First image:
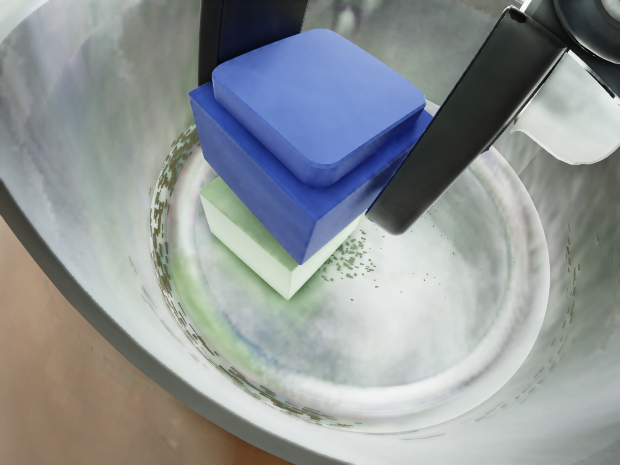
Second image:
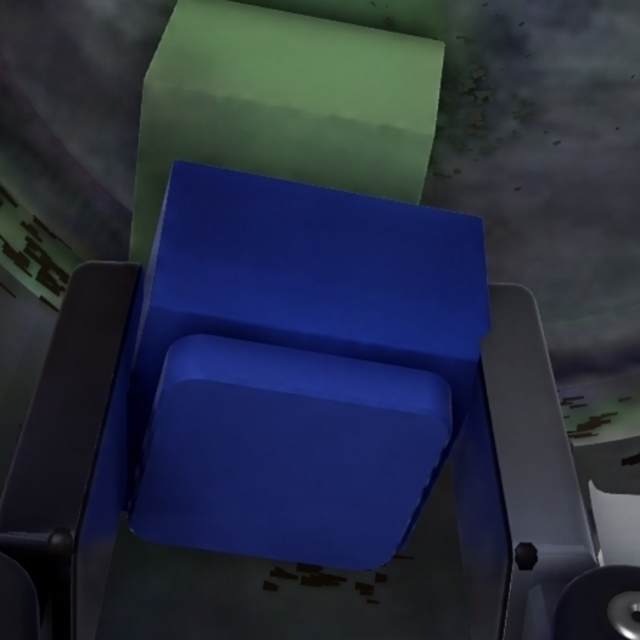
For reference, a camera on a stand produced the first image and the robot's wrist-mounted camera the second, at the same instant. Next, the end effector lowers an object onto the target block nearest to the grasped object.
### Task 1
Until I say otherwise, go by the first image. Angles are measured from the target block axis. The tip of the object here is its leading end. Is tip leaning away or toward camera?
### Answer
away
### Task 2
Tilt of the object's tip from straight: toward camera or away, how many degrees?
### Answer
Away, 9°
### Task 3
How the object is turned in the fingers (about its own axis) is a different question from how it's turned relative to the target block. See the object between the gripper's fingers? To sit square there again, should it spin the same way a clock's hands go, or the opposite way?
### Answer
It should spin the opposite way to a clock's hands, by 10°.
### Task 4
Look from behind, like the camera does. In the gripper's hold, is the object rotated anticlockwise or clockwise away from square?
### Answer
It's rotated clockwise by 10 degrees.
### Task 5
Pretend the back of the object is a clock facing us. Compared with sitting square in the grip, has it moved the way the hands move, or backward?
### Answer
It has moved the way the hands move, 10°.
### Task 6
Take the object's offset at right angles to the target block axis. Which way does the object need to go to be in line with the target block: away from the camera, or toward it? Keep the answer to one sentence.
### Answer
It needs to go away from the camera.
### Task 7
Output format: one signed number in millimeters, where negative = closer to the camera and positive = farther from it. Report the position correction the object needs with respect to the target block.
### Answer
2.4
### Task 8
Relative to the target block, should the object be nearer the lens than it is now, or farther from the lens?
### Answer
Farther
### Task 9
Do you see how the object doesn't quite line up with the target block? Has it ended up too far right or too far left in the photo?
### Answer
It's ended up too far right.
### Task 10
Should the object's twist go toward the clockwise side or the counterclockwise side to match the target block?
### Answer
counterclockwise
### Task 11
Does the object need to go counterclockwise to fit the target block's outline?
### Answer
Yes
